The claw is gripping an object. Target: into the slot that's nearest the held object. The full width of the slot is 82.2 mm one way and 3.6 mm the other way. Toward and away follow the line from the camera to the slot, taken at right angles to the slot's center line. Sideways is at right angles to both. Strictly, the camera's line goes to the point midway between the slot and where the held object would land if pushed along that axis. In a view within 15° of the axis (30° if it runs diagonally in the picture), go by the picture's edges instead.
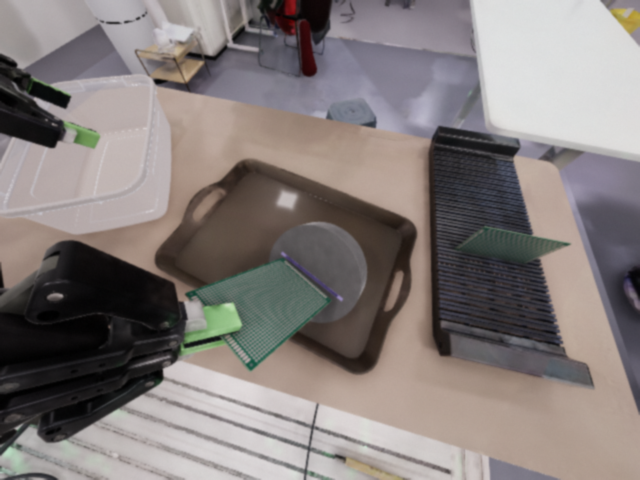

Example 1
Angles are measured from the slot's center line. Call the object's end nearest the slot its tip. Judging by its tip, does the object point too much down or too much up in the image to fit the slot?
down

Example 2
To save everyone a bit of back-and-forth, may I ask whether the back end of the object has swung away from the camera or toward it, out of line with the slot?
Away

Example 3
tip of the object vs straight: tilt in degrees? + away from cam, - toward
-5°

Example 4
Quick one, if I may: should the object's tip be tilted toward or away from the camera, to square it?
Away
